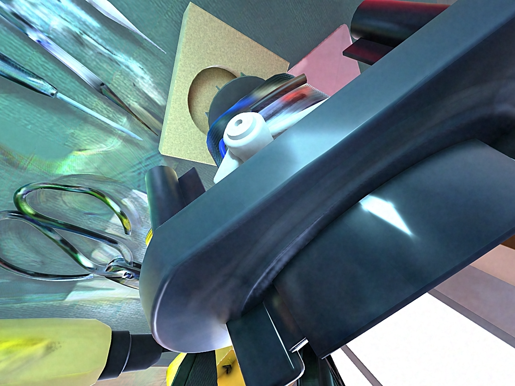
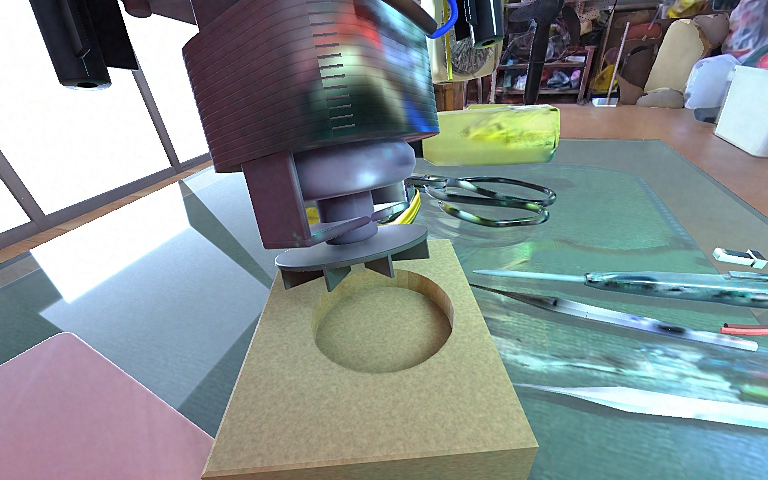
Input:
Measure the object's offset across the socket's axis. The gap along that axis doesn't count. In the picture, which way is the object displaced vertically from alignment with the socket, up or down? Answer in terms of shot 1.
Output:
Down

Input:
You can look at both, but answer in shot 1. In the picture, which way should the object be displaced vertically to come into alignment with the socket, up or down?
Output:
Up

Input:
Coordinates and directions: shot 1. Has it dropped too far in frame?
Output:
Yes

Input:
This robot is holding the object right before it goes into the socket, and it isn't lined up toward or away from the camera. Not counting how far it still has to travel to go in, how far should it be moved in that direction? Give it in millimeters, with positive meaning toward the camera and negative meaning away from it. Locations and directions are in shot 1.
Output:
+7.4 mm

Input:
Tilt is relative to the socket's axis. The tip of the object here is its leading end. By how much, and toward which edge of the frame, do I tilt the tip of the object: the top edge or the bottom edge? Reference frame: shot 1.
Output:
22° toward the bottom edge
